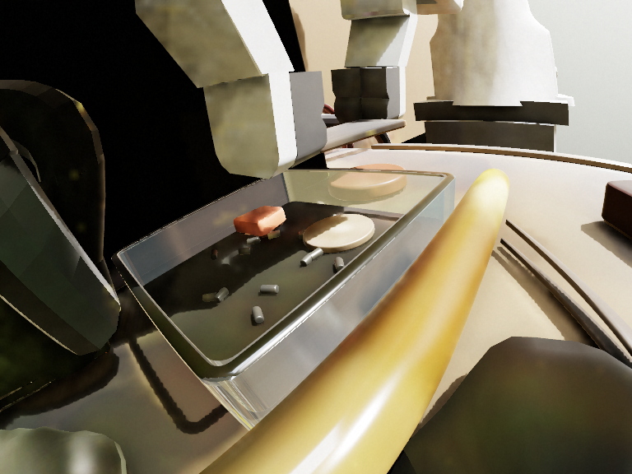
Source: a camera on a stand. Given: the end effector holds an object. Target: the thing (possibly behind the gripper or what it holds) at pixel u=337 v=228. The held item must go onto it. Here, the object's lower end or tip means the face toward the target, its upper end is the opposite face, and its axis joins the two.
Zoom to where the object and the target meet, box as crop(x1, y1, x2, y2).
crop(240, 80, 440, 280)
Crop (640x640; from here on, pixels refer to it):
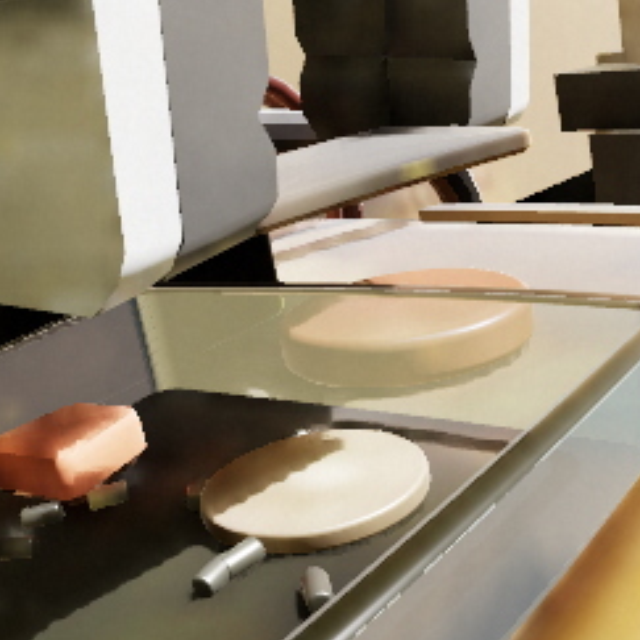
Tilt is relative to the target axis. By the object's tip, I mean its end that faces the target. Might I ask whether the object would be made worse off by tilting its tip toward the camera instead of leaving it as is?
No
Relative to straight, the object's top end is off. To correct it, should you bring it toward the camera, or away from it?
away
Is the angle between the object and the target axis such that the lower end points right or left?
left
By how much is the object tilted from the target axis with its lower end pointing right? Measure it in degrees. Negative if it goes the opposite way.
-2
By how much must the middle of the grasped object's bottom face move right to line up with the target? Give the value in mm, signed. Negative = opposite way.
-6.8
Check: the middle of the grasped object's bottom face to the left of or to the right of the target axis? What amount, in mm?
right, 6.8 mm
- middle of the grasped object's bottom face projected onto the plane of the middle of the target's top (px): [389, 463]
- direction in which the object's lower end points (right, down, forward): [0.17, 0.87, 0.47]
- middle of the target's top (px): [311, 475]
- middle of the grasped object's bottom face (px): [340, 183]
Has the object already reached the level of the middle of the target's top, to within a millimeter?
no
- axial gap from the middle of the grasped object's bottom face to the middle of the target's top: 24.1 mm
